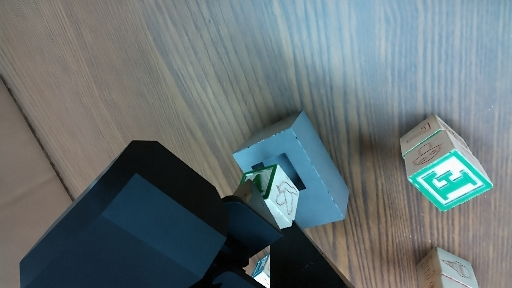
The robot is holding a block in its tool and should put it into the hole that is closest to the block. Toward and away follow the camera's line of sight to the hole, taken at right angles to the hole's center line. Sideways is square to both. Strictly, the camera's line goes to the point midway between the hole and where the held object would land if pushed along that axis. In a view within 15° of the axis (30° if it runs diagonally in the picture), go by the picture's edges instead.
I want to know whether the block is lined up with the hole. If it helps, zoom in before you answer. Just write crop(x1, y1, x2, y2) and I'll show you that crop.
crop(210, 80, 360, 230)
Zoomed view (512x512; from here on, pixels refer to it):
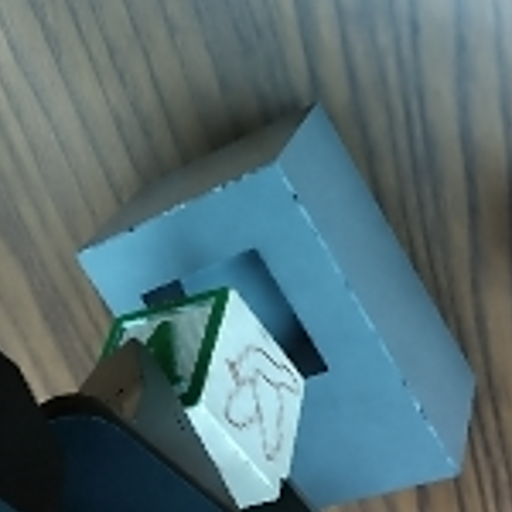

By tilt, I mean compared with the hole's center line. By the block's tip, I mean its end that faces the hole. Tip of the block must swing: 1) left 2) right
2

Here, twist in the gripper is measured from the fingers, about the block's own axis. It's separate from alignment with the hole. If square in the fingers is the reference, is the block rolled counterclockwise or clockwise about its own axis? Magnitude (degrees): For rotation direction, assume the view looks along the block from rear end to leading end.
clockwise, 11 deg

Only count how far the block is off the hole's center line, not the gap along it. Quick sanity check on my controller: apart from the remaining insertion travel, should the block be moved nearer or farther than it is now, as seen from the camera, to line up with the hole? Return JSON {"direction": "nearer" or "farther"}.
{"direction": "farther"}

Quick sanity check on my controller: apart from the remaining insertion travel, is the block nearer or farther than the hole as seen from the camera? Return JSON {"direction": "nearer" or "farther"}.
{"direction": "nearer"}

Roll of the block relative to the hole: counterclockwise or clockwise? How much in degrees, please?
clockwise, 4 deg

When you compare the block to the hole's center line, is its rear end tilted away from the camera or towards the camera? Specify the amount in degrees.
away, 13 deg

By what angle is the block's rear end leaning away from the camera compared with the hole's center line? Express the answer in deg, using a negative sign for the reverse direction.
13
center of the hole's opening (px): (232, 332)
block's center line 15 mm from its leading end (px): (193, 404)
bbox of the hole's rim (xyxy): [139, 246, 330, 409]
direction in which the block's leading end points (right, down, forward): [0.25, -0.66, 0.71]
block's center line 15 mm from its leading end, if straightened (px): (185, 387)
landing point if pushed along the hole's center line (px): (241, 295)
